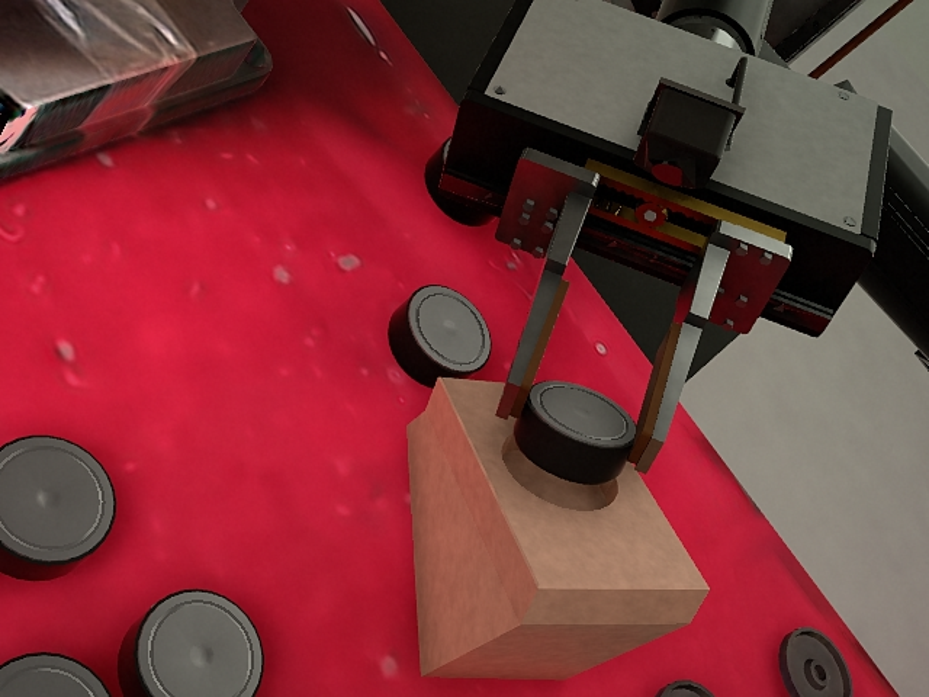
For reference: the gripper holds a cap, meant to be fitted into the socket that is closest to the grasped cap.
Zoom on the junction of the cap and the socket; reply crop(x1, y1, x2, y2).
crop(430, 330, 670, 570)
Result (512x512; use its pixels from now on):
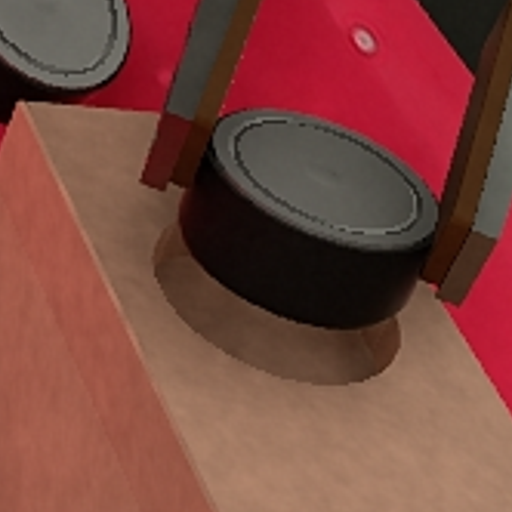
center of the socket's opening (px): [277, 294]
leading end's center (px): [290, 257]
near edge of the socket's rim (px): [244, 363]
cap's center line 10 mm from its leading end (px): [315, 198]
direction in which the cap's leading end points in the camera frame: [-0.31, 0.85, 0.43]
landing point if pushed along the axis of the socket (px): [274, 292]
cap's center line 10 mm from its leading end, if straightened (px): [316, 201]
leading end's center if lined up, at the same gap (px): [293, 259]
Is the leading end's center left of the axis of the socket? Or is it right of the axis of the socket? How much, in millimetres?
left, 0.5 mm
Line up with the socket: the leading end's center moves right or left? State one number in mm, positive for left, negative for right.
-0.5
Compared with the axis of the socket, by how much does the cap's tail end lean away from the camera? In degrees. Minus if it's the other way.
4
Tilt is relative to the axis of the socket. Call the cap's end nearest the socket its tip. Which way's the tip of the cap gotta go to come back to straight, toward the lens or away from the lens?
Away
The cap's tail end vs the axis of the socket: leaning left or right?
left
